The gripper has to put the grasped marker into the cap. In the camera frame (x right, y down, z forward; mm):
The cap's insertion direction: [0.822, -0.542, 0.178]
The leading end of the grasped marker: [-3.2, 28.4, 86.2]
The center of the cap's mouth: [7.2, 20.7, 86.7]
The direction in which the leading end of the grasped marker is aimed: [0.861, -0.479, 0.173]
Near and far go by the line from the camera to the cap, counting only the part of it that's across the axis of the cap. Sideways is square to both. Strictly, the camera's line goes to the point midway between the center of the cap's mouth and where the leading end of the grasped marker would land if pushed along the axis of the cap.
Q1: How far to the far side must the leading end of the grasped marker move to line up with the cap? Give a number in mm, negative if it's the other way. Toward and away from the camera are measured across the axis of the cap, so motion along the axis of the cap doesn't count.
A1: -2
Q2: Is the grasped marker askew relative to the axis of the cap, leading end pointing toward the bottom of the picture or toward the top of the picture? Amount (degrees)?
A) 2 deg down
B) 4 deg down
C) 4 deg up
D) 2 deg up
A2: B
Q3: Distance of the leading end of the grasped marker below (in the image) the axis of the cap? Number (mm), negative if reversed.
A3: 0
